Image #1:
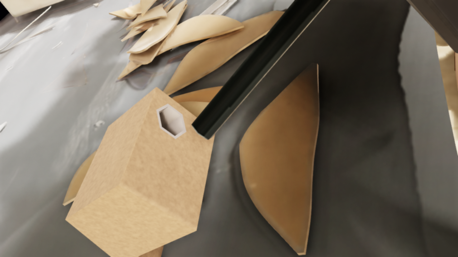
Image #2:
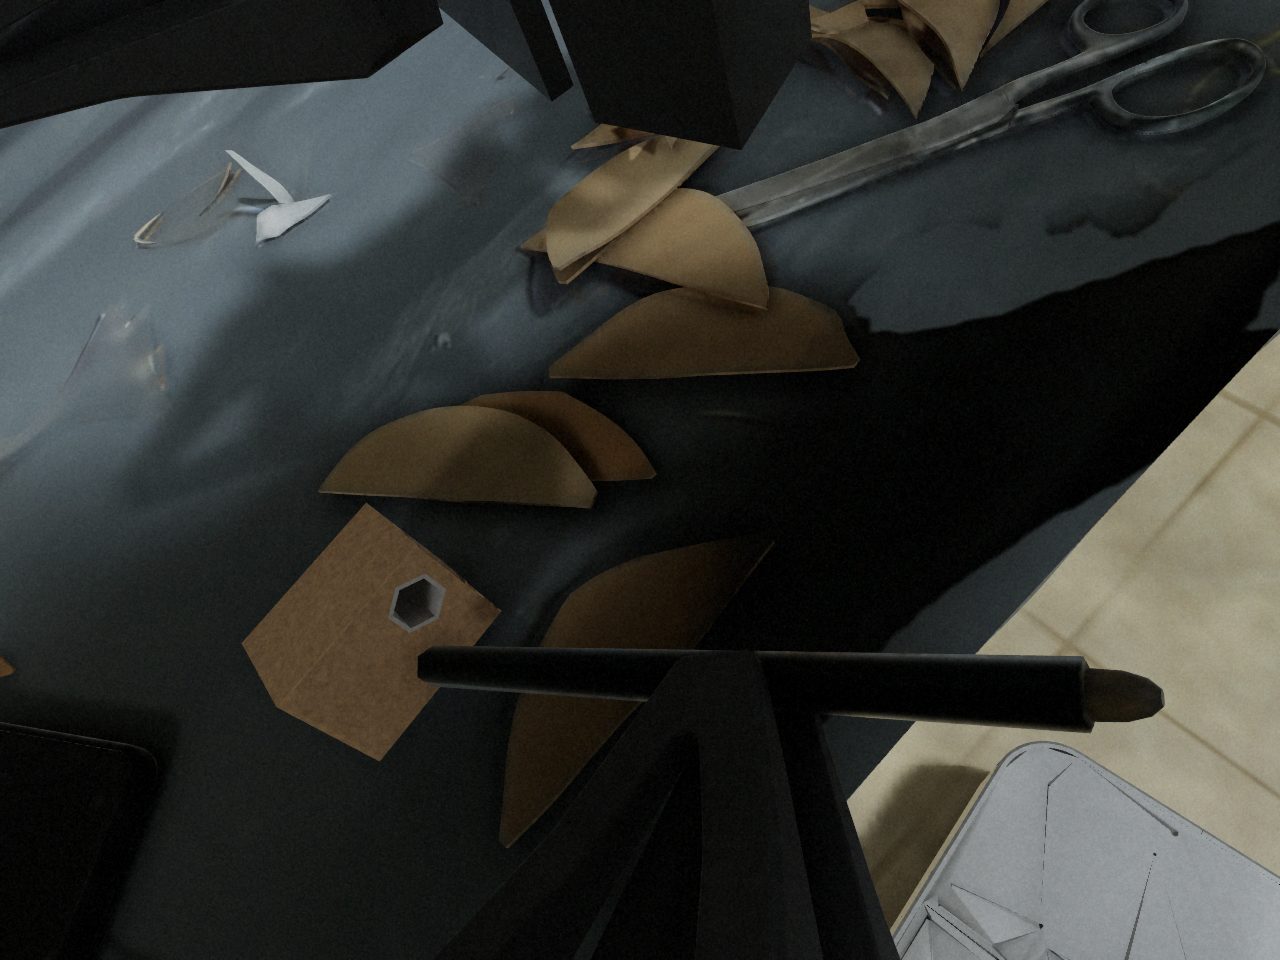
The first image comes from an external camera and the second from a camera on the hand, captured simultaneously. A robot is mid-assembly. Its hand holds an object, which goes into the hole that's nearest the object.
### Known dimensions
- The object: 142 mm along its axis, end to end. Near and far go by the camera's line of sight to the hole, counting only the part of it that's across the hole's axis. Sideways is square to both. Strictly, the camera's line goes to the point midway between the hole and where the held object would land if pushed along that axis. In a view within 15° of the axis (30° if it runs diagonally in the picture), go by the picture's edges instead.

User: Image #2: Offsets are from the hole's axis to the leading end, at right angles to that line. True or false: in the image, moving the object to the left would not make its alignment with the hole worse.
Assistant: False
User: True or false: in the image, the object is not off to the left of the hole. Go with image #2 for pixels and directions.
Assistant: False
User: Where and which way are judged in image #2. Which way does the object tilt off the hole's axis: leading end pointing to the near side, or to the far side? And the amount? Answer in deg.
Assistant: 8.5 degrees to the far side
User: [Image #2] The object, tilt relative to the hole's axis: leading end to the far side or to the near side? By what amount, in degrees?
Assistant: 8.5 degrees to the far side
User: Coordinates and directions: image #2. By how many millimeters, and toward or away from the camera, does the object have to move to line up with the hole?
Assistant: 7 mm toward the camera.
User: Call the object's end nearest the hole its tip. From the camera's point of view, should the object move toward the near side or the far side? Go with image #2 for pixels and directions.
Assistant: Toward the near side.
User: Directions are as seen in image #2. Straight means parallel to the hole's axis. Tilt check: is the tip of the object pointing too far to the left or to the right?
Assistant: left
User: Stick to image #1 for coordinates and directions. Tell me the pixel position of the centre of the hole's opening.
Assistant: (171, 120)
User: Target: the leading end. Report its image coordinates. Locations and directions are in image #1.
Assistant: (200, 132)
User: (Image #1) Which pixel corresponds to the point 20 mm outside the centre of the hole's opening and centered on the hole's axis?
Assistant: (207, 94)
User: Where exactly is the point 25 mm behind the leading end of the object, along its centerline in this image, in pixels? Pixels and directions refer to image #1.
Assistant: (247, 77)
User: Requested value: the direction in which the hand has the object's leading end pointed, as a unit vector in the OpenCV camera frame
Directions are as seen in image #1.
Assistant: [-0.63, 0.73, 0.26]
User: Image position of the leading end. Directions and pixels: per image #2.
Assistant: (430, 665)
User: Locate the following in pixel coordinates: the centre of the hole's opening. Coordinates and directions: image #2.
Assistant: (417, 603)
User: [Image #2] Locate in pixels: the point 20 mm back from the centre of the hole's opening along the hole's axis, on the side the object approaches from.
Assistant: (453, 638)
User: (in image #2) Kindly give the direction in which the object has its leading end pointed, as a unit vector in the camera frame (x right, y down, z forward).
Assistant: [-0.75, 0.12, 0.65]
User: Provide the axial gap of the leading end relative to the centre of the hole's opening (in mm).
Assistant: 12
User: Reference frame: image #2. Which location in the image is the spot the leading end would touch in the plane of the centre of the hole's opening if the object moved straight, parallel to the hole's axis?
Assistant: (410, 644)
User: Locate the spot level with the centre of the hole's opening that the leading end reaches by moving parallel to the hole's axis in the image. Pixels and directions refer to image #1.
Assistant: (179, 146)
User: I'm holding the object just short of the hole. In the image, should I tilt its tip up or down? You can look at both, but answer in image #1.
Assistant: Up
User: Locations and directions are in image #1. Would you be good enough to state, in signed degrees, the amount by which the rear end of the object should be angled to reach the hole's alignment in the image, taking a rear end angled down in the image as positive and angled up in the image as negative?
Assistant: +15.1°
